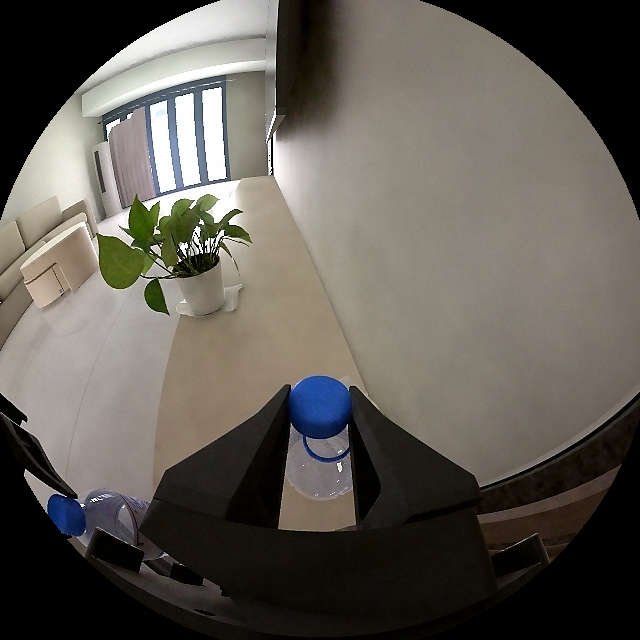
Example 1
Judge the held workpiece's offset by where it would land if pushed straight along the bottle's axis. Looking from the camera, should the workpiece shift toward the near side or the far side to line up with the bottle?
Near side
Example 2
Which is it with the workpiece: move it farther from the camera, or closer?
Move it closer to the camera, 3.4 mm.
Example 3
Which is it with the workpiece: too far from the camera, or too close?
Too far from the camera, 3.4 mm.
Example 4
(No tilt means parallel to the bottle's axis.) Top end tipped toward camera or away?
away
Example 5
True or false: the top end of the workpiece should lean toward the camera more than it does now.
True
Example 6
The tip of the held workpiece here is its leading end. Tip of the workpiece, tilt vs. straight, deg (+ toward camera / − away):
8.8°
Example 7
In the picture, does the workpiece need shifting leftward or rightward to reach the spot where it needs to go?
It needs shifting rightward.
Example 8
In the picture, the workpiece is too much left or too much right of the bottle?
Too much left
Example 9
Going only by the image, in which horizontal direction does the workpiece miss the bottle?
Leftward
